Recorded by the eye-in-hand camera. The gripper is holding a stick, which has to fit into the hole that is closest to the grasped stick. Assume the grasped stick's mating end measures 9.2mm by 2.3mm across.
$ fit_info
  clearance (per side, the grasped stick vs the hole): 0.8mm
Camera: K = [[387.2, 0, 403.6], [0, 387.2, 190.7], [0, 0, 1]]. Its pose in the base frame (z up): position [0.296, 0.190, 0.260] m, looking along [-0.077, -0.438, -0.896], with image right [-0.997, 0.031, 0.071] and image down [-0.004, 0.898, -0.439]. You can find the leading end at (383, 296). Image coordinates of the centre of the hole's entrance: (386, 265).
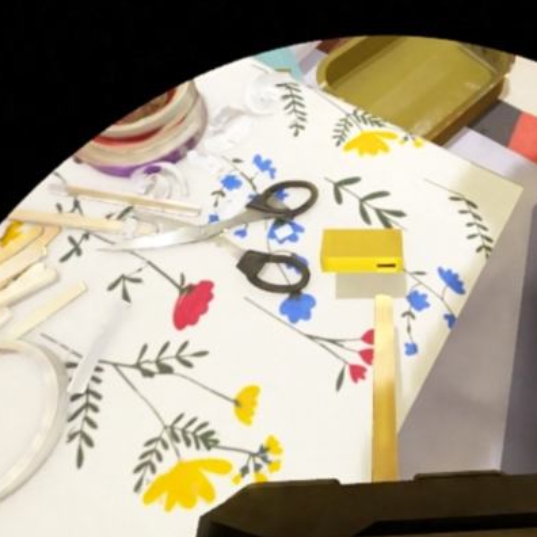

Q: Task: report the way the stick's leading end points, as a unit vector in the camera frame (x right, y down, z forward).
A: [-0.05, -0.56, 0.83]

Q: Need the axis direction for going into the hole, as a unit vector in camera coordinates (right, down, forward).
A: [-0.06, -0.67, 0.74]

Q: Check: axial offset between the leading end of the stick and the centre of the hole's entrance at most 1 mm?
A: no

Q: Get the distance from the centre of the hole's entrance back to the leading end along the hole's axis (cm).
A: 1.78

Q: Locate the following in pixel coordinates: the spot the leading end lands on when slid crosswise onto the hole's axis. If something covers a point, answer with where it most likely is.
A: (387, 293)

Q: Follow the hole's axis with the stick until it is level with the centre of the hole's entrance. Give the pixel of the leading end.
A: (382, 268)

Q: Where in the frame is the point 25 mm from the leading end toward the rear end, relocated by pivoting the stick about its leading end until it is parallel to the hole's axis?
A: (384, 341)

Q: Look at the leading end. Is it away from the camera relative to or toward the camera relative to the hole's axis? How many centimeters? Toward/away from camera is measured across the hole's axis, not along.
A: 0.27 cm away

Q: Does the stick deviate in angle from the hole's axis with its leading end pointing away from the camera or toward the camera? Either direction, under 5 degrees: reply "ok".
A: away

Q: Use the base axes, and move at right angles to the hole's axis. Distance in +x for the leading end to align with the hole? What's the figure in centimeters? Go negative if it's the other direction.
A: -0.20

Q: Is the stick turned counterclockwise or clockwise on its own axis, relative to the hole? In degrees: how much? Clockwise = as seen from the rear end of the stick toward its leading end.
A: Hard to tell from this view: probably between 17 degrees clockwise and 14 degrees counterclockwise. A closer look or another angle would help.

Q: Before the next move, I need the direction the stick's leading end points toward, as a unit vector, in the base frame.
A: [-0.01, -0.87, -0.50]

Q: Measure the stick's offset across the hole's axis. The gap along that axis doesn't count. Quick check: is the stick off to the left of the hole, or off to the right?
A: It's off to the left.

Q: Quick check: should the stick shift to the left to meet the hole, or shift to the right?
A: It should shift to the right.

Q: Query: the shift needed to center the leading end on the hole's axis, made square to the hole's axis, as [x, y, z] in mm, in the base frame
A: [-2.0, -1.0, 2.6]

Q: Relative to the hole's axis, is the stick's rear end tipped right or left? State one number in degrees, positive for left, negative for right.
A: 0

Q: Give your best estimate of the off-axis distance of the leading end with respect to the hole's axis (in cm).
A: 0.34
